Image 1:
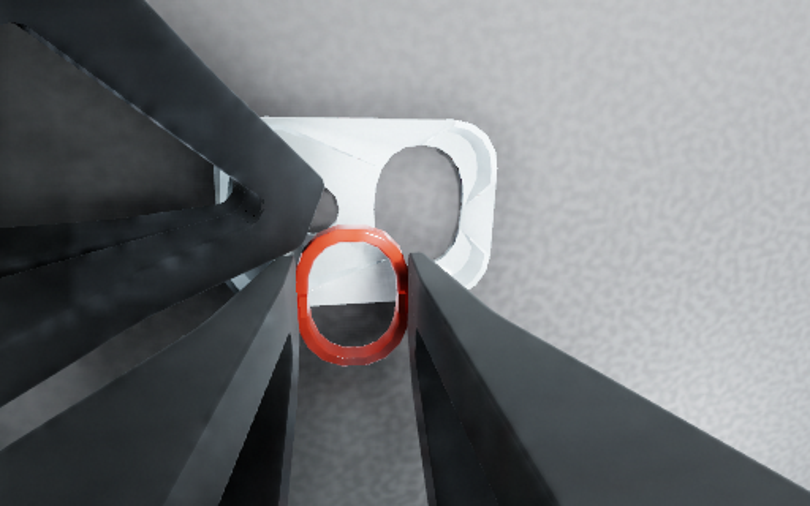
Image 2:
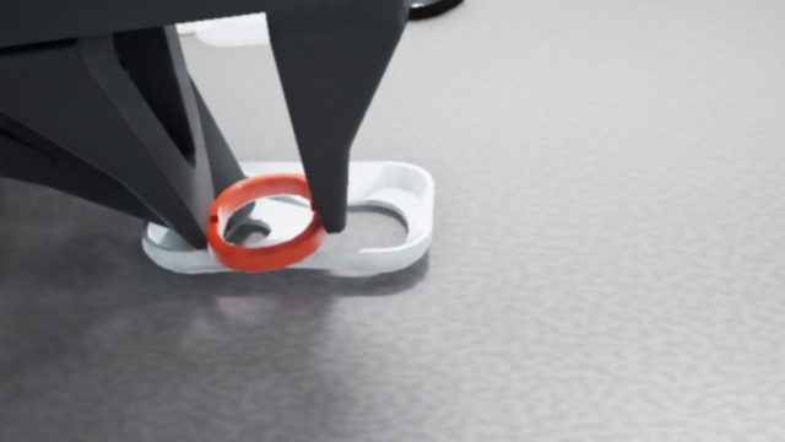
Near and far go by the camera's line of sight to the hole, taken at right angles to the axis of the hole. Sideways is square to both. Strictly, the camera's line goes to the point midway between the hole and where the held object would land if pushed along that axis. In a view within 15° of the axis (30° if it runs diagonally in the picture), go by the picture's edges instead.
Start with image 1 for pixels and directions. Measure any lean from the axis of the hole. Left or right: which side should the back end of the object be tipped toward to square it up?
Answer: Right
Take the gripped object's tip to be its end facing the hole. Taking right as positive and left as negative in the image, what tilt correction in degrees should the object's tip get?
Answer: -7.4°
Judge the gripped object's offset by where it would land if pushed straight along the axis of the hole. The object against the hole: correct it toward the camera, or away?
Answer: toward the camera
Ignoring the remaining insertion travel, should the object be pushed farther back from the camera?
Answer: No.
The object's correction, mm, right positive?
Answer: 7.7 mm
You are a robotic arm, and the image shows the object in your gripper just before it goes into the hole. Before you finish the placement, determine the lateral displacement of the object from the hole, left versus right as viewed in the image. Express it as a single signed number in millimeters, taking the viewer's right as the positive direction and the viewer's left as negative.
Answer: -7.7 mm
